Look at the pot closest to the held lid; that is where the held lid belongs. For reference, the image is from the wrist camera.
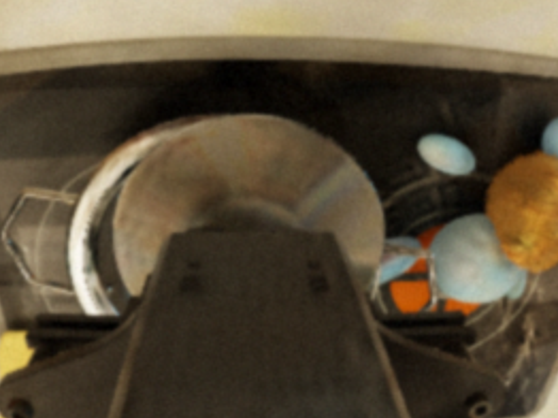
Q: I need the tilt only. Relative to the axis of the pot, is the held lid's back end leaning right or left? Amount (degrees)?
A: 0°
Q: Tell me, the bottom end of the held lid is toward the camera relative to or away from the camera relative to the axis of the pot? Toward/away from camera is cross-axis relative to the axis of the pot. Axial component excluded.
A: toward
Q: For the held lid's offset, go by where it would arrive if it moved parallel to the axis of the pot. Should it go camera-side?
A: No.
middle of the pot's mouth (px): (221, 274)
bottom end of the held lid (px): (248, 248)
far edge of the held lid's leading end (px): (244, 352)
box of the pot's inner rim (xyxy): [86, 141, 360, 375]
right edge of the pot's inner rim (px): (359, 277)
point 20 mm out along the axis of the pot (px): (219, 312)
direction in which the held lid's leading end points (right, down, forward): [-0.03, -0.49, 0.87]
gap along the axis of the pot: 3.4 mm
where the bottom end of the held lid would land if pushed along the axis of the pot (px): (248, 243)
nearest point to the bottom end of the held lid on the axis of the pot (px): (221, 280)
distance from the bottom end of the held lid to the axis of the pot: 14.2 mm
